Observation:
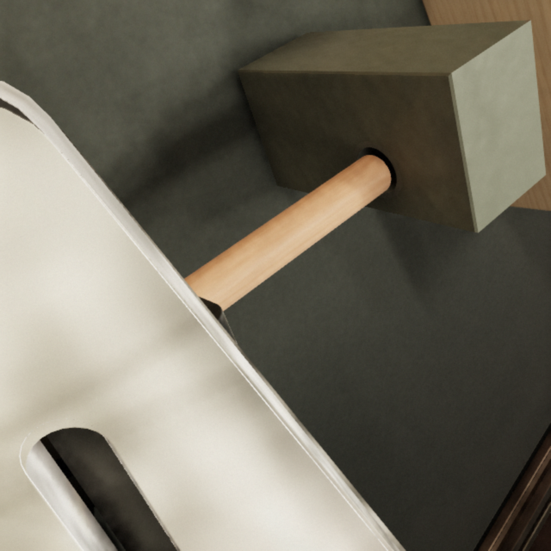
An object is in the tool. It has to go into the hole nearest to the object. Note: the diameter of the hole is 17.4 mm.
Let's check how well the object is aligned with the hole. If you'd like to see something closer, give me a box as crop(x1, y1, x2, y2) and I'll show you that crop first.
crop(250, 100, 450, 300)
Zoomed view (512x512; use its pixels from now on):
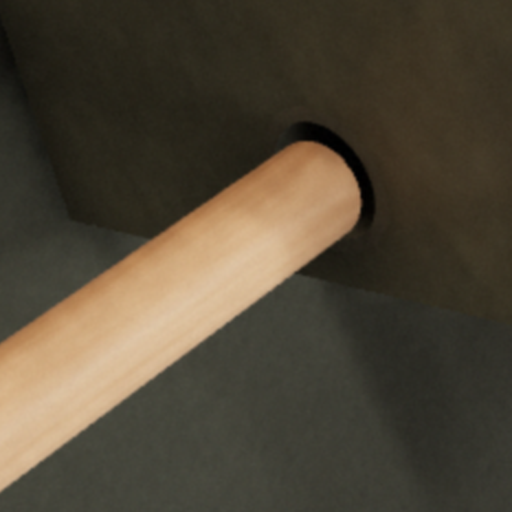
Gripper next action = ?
Swing the object's rear end 3° away from the camera, pivoting on its leading end. Move the object 2.6 mm away from the camera. Then push it straight in.
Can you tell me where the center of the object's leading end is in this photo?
(325, 184)
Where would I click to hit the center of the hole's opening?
(324, 181)
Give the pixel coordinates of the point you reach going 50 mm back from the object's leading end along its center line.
(53, 378)
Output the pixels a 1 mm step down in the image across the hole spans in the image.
7.5
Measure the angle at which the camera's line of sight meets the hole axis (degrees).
53°
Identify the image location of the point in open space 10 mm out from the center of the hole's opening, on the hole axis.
(273, 218)
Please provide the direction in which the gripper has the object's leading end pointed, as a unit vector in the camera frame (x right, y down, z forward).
[0.71, -0.53, 0.47]
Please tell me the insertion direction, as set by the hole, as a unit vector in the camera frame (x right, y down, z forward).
[0.73, -0.54, 0.41]
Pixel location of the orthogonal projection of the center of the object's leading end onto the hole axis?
(314, 188)
